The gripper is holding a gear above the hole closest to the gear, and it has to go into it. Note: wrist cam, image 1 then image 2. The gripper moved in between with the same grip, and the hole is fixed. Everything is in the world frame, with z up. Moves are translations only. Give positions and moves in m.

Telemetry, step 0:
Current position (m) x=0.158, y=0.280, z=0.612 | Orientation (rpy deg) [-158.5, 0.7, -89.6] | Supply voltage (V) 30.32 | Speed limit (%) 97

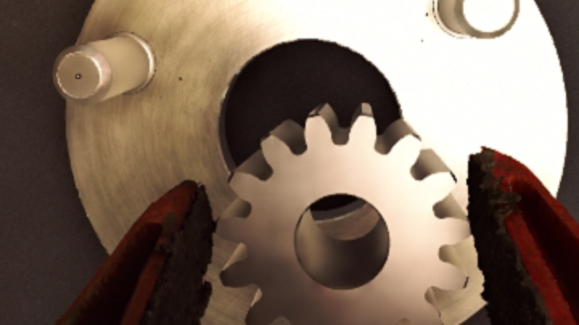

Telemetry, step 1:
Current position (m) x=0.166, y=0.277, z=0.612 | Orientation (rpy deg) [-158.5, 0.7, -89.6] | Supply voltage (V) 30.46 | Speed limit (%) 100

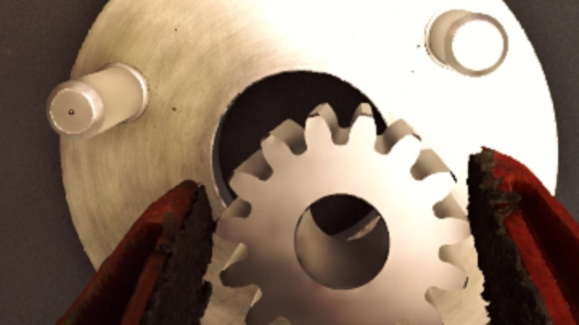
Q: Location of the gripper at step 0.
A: x=0.158, y=0.280, z=0.612
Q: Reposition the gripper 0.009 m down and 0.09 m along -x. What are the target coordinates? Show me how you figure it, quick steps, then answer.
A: Now at x=0.166, y=0.277, z=0.612
Move by x=-0.090, y=0.000, z=-0.009
x: 0.166 - 0.090 = 0.076
y: 0.277 + 0.000 = 0.277
z: 0.612 - 0.009 = 0.603
Answer: x=0.076, y=0.277, z=0.603
